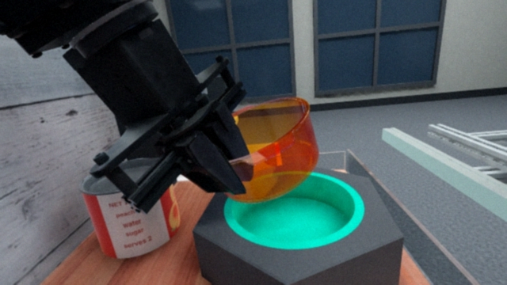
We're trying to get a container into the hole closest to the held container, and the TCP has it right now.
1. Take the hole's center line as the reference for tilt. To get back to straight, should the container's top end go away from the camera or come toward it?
Away

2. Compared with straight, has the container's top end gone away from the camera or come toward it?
Toward

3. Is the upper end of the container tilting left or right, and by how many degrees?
Left, 17 degrees

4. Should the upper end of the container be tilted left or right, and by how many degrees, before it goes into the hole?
Right, 17 degrees

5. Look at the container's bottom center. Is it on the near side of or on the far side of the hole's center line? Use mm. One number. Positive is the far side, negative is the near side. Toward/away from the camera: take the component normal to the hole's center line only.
24

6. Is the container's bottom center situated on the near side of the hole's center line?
no
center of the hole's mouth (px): (291, 200)
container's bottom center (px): (270, 168)
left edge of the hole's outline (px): (232, 203)
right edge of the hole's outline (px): (352, 197)
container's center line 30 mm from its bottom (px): (255, 136)
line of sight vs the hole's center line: 58 deg
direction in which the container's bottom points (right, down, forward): [0.40, 0.82, 0.41]
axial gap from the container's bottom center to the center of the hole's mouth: 14 mm
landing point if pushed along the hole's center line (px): (271, 184)
